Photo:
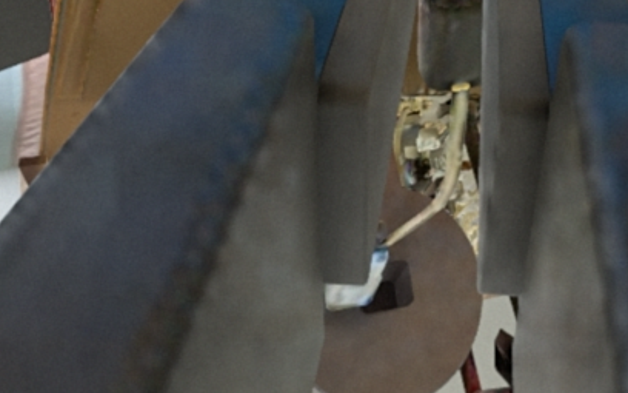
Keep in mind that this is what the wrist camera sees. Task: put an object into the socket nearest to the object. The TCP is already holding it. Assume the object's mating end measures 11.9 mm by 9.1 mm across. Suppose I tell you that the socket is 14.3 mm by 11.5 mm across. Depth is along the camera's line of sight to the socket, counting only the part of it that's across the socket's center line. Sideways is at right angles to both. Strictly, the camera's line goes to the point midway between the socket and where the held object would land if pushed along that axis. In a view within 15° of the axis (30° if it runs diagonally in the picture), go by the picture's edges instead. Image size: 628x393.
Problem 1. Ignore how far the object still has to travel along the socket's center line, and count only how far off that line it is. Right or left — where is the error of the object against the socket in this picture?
Left
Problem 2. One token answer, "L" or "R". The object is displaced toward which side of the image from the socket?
L
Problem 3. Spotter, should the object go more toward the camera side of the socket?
No
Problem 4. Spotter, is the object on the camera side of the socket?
Yes
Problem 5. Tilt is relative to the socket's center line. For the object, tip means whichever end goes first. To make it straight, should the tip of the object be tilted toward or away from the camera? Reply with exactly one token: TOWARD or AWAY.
AWAY
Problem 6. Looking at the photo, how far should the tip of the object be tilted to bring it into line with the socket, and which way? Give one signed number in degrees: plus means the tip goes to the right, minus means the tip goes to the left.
-5.0°
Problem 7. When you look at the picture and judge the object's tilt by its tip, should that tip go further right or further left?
The tip should go further left.
